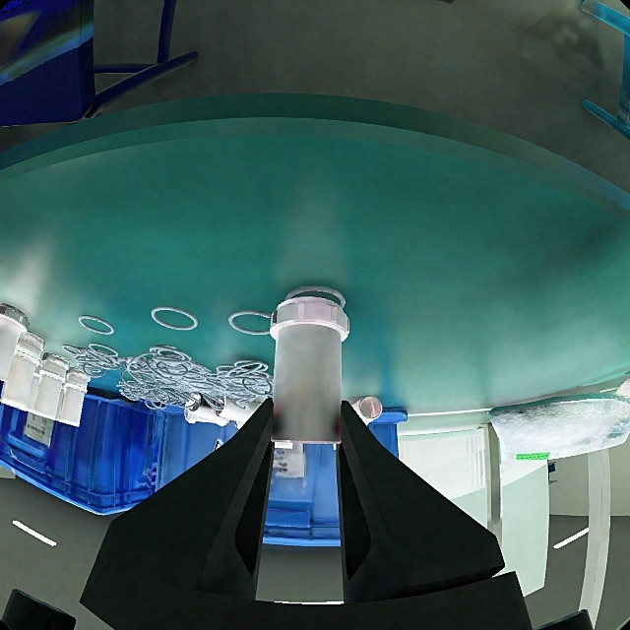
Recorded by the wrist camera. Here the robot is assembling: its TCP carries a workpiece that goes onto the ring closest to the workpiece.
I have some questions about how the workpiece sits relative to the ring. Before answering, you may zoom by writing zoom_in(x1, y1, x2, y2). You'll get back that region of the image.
zoom_in(190, 230, 440, 480)
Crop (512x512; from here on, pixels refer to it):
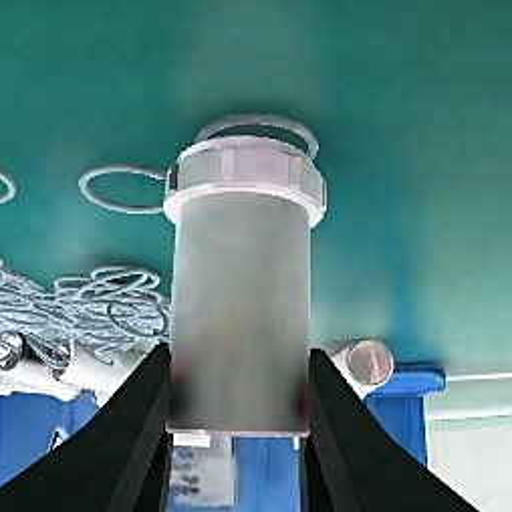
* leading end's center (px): x=244, y=166
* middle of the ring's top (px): x=255, y=152
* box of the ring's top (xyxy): [194, 119, 317, 179]
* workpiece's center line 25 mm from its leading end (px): x=241, y=293
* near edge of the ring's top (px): x=256, y=119
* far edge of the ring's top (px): x=254, y=180
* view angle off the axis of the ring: 61°
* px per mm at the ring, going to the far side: 2.5
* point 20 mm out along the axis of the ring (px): x=253, y=248
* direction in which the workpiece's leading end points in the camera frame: [0.02, -0.91, 0.42]
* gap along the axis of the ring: 3.2 mm
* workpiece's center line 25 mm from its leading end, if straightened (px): x=241, y=291
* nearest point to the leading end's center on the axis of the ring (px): x=255, y=166
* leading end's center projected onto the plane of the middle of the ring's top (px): x=245, y=151
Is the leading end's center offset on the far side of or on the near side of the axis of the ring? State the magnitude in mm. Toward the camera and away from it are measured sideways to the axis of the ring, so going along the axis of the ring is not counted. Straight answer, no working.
0.1 mm to the near side
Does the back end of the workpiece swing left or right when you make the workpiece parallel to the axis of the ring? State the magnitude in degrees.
0°
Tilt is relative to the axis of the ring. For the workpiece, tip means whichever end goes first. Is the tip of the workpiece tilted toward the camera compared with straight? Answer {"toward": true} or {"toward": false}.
{"toward": true}
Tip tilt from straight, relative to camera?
2° toward the camera.
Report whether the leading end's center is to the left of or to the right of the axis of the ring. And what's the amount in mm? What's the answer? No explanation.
2.0 mm left
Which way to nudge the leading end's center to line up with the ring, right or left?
right
